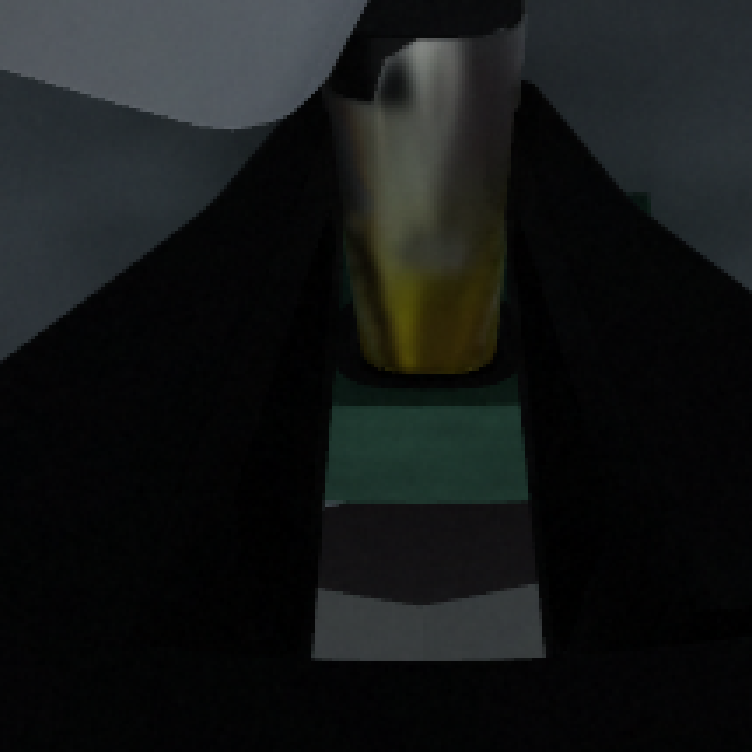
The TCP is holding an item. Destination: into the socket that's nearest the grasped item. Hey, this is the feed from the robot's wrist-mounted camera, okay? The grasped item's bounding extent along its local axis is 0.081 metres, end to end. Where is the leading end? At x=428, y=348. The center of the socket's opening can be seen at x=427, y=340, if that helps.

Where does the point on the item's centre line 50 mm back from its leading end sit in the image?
x=423, y=175
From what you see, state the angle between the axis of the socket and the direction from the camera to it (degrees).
25°
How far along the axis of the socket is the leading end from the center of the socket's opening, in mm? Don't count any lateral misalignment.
2.5 mm
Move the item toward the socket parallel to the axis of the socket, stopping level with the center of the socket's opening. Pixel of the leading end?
x=429, y=354
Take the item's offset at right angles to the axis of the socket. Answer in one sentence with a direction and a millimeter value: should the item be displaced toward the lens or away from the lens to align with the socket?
It should be displaced 2.7 mm away from the lens.
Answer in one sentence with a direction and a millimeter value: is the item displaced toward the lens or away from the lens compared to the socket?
It is displaced 2.7 mm toward the lens.
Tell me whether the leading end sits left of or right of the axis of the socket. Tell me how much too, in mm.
right, 0.1 mm
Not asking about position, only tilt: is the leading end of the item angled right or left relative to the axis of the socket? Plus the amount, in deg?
left, 1°
